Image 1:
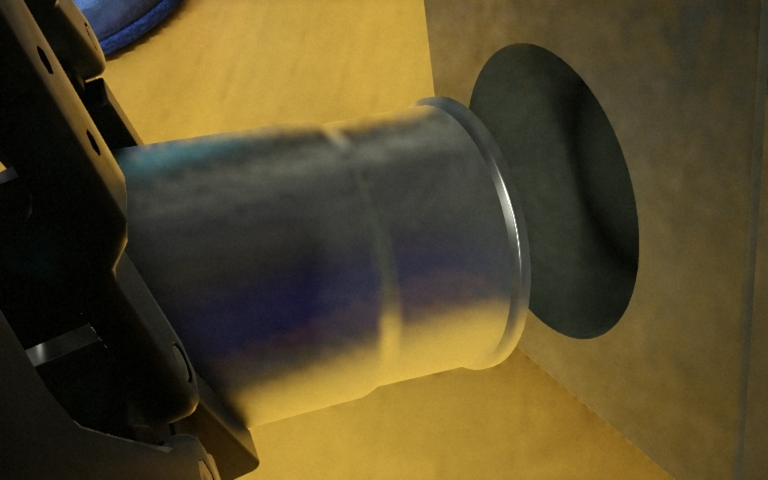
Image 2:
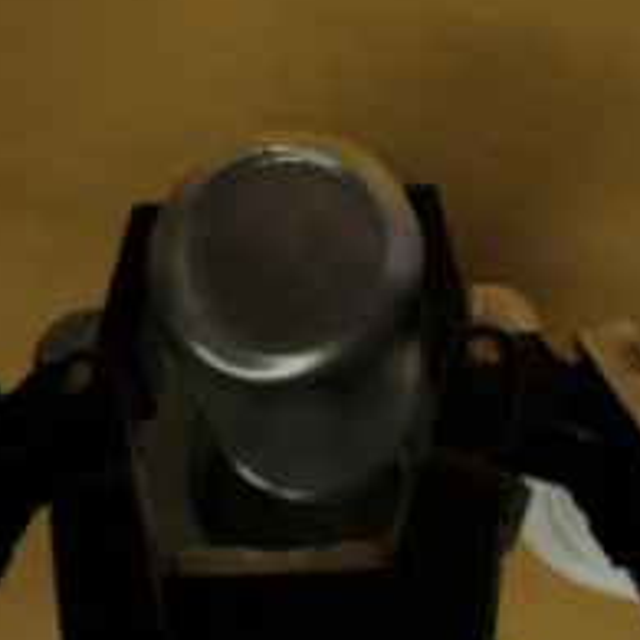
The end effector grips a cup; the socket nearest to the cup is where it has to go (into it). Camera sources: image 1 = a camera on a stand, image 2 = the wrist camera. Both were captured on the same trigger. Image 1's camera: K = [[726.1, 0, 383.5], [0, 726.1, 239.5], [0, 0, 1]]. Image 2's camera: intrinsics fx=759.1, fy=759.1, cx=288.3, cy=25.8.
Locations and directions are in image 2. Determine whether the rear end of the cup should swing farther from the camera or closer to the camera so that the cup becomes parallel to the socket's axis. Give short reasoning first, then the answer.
If it were straight, the cup would be seen about 23° from end-on
It's seen about 17° from end-on
Its rear end leans 23 - 17 = 6° closer to the camera, so its leading end points farther from the camera
Answer: farther
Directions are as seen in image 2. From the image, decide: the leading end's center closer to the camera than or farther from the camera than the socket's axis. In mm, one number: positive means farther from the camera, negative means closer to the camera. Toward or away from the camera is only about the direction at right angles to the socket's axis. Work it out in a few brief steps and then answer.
Image 2: leading end at (310,378), socket at (295,452)
Image 1: leading end at (450,233), socket at (538,195)
Let g be the gap along the axis, d the offset away from image 2's camera, and s the offset to the right in image 2
s ≈ 8.6 mm
In image 2 it looks 15.4 mm out along the axis: 0.33 g + 0.94 d - 0.05 s = 15.4
In image 1 it looks 19.5 mm out along the axis: 0.87 g + 0.34 d + 0.35 s = 19.5
Solving: g = 14.3 mm, d = 11.8 mm
Answer: 11.8
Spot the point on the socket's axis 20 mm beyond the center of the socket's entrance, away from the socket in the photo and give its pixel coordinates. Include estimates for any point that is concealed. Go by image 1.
(448,221)
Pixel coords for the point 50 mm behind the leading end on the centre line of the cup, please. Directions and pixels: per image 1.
(215,283)
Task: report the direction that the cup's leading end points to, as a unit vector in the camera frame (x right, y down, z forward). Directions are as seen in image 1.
[0.91, -0.19, 0.37]
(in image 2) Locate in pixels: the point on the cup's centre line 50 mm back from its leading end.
(295,307)
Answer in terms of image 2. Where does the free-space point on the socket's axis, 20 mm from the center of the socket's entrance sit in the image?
(287,424)
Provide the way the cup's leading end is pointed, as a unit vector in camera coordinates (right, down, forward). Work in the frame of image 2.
[0.09, 0.66, 0.75]
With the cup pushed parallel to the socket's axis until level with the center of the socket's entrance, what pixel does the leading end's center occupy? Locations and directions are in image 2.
(314,399)
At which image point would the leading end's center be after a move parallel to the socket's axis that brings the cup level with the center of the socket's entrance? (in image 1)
(509,216)
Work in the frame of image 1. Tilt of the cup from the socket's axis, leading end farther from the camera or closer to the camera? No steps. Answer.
farther
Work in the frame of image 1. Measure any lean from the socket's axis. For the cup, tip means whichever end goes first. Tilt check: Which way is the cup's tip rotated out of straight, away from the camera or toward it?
The tip is rotated 5° away from the camera.
